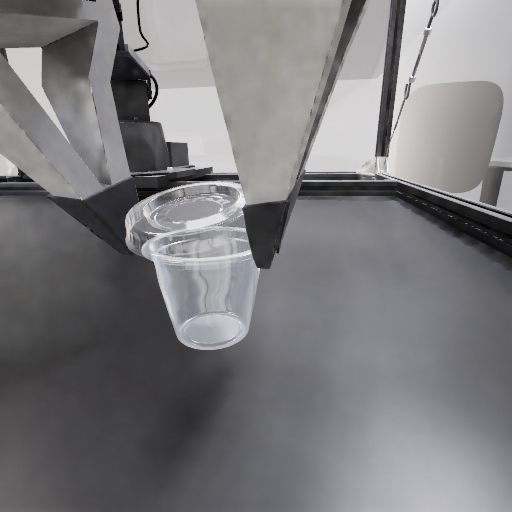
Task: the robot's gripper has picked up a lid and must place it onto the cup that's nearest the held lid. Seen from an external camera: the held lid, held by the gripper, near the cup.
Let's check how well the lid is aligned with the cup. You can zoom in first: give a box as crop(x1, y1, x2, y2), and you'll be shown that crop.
crop(80, 60, 370, 350)
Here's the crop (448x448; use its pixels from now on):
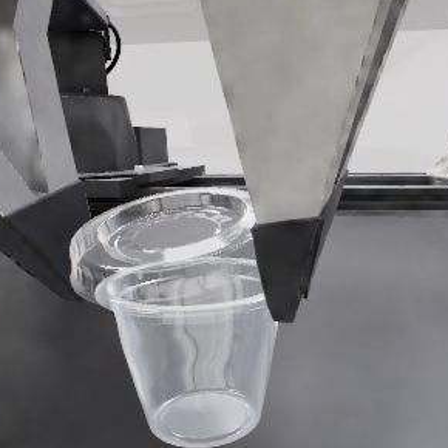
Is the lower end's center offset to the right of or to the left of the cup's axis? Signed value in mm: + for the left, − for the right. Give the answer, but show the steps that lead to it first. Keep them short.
Lower end at [180, 251], cup at [196, 278]
Gap along the axis ≈ 5.9 mm
Pushed straight on, it lands at [182, 277]
Its miss has a component of 14.3 px to the left
Scale that way ≈ 4.51 px/mm
Offset = 14.3 / 4.51 = 3.2 mm
=> 3.2
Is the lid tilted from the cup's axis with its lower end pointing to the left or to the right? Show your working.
Lower end at [180, 251]
10 mm back along its center line: [170, 209]
If it were straight, that would be at [177, 206]
The difference has a component of 6.1 px to the left
At about 4.77 px/mm, that's 6.1 / 4.77 = 1.3 mm
Its rear end leans asin(1.3 / 10) = 7° that way, so its lower end points to the right
=> Right
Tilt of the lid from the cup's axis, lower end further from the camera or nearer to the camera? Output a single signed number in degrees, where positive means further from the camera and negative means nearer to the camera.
12
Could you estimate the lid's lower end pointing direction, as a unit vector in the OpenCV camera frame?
[0.11, 0.85, 0.52]
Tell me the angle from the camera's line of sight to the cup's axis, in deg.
75°
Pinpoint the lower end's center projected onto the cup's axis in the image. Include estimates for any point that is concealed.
[195, 252]
